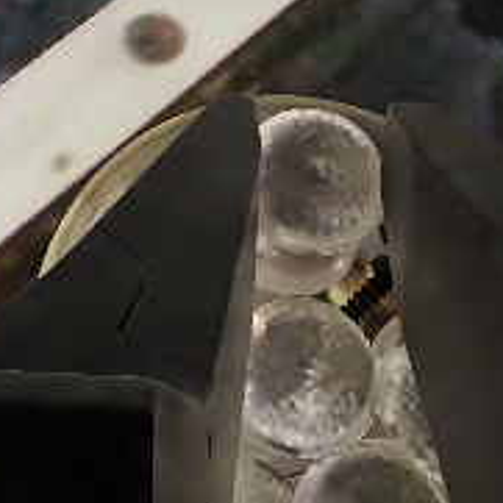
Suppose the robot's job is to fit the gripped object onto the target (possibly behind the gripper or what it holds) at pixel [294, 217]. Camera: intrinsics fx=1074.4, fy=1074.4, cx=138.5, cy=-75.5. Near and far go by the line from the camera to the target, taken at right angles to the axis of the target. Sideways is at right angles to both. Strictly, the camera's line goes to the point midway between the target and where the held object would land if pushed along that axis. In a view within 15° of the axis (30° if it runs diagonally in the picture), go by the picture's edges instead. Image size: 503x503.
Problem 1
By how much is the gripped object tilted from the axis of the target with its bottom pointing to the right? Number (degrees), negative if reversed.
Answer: 0

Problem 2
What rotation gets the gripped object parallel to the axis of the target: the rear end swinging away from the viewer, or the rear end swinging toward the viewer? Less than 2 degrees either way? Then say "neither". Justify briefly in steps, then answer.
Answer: If it were straight, the gripped object would be seen about 25° from end-on
It's seen about 19° from end-on
Its rear end leans 25 - 19 = 6° toward the viewer, so its bottom points away from the viewer
So: Away
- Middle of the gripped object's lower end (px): (310, 182)
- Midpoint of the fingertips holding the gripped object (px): (308, 147)
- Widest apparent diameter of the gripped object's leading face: 154 px
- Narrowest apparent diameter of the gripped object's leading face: 141 px
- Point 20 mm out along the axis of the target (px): (326, 144)
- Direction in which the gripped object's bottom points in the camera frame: [0.01, 0.50, 0.86]
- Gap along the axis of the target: 10.3 mm
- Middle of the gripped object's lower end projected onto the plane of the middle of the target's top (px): (295, 217)
